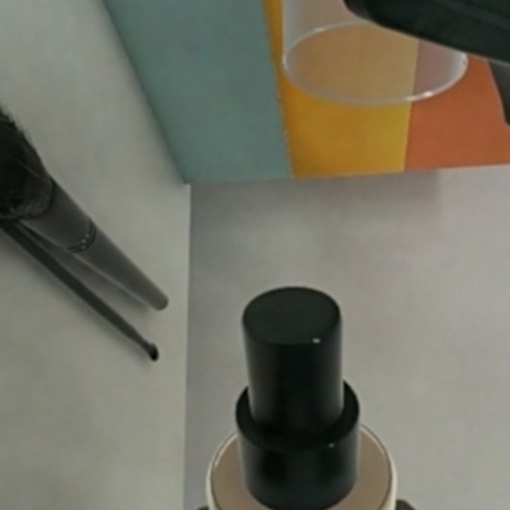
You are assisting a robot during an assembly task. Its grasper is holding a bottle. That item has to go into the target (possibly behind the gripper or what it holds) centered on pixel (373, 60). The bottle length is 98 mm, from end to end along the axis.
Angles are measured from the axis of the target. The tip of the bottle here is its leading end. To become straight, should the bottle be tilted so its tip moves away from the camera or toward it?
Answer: It should be tilted so its tip moves toward the camera.
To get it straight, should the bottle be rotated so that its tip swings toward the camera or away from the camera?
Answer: Toward the camera
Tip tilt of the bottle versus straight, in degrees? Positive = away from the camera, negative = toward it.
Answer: +8°
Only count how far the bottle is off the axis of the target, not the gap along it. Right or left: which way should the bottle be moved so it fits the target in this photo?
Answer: right
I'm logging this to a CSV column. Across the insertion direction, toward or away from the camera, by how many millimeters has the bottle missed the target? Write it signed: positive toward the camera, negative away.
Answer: 8.7
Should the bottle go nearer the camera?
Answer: No
